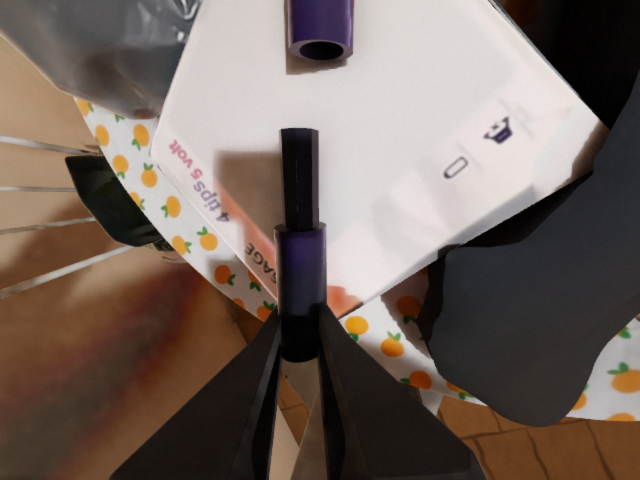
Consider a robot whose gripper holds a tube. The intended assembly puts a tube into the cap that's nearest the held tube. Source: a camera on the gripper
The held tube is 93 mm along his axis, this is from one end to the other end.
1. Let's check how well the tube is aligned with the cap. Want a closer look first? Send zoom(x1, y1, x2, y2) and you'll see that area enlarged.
zoom(90, 0, 440, 350)
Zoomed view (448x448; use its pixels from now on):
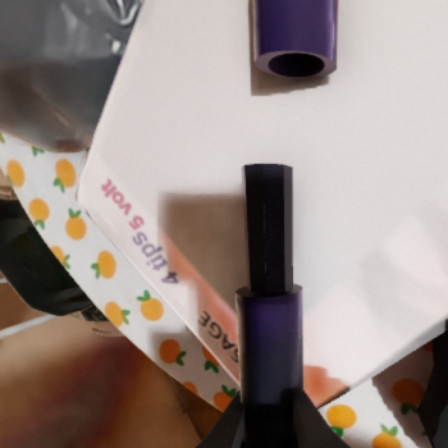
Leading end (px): (266, 167)
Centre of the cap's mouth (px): (296, 65)
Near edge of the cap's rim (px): (297, 51)
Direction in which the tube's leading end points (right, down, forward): [0.00, -0.95, -0.31]
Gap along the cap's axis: 24 mm
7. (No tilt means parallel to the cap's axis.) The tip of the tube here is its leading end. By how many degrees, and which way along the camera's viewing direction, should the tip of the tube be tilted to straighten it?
1.8° toward the camera
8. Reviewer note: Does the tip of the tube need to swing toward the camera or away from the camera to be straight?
The tip needs to swing 1.8° toward the camera.
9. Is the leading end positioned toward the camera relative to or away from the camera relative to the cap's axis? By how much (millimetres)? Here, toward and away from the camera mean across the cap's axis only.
Toward, 5 mm
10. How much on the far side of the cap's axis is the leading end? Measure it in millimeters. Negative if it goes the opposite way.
-5
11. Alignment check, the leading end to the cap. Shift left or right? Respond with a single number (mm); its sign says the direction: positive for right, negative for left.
8
